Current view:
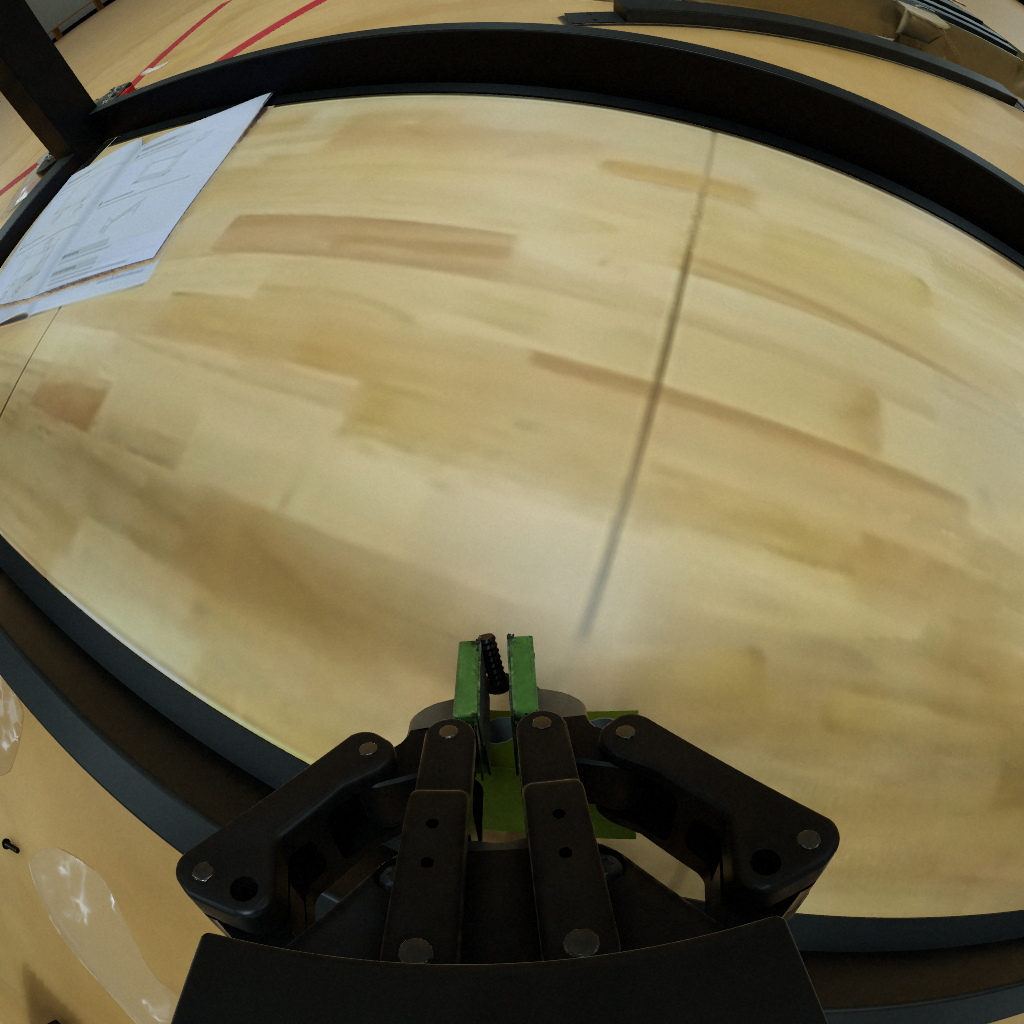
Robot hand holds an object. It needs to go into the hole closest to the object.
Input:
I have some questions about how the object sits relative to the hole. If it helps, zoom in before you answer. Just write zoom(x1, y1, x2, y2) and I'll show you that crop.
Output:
zoom(420, 610, 590, 780)
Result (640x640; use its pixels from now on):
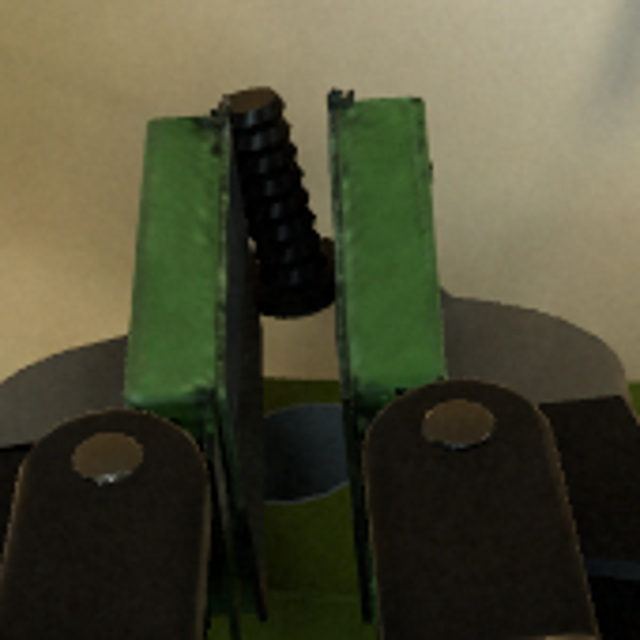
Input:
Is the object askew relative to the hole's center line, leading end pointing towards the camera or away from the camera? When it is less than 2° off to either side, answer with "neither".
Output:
towards
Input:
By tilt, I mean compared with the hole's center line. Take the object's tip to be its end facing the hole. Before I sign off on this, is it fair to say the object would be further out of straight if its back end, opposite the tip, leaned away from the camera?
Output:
Yes
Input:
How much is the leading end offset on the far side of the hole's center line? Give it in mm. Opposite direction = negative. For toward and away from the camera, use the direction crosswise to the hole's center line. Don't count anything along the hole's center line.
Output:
+6
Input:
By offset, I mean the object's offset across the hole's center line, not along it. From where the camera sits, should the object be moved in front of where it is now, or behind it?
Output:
in front
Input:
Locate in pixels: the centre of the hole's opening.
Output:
[298, 452]
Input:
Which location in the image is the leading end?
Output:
[303, 302]
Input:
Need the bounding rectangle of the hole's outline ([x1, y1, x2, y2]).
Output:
[227, 406, 371, 500]
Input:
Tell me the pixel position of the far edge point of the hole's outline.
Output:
[287, 409]
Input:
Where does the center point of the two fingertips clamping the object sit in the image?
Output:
[290, 211]
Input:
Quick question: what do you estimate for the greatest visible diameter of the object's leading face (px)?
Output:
111
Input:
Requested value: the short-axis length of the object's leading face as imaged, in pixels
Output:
50
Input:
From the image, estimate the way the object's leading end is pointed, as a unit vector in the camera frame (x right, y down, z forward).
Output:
[0.23, 0.96, 0.15]
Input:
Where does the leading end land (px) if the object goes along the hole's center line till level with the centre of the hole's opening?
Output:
[330, 404]
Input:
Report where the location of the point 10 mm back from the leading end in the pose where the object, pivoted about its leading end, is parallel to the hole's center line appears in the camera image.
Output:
[278, 206]
